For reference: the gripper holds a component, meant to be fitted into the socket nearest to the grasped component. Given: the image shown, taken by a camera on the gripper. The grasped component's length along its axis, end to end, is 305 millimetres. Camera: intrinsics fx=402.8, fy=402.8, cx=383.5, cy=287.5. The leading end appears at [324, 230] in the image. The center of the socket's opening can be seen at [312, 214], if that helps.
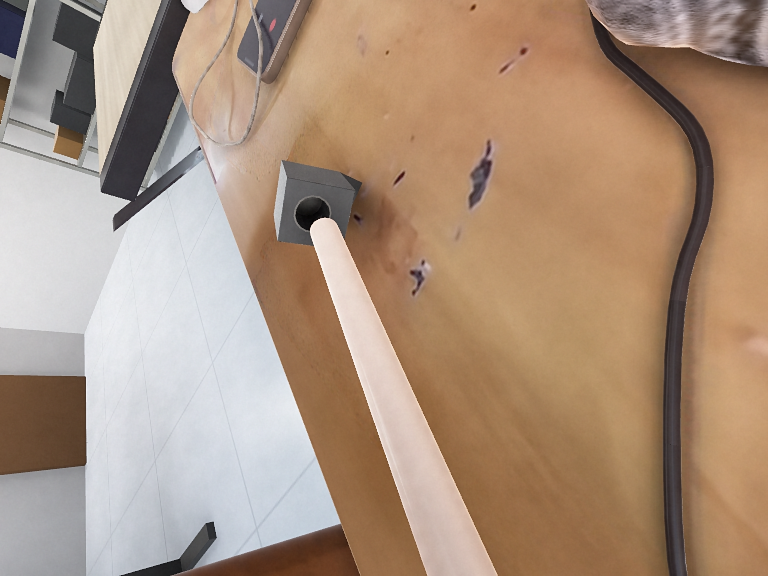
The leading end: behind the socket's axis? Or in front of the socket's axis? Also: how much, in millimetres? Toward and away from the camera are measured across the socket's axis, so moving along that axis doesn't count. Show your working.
Leading end at [324, 230], socket at [312, 214]
Gap along the axis ≈ 15.6 mm
Pushed straight in, it lands at [318, 217]
Its miss has a component of 5.3 px away from the viewer
Scale that way ≈ 2.36 px/mm
Offset = 5.3 / 2.36 = 2.2 mm
=> 2.2 mm behind
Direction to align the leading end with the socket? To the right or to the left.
Left
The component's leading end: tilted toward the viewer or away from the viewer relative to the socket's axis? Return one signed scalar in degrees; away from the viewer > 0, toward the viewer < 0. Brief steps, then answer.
If it were straight, the component would be seen about 21° from end-on
It's seen about 30° from end-on
Its rear end leans 30 - 21 = 9° away from the viewer, so its leading end points toward the viewer
=> -9
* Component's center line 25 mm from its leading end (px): [339, 265]
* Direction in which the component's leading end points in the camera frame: [-0.32, -0.58, 0.75]
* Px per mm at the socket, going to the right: 2.4
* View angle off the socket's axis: 18°
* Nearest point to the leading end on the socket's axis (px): [317, 226]
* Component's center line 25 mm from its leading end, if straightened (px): [335, 255]
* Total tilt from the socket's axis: 9°
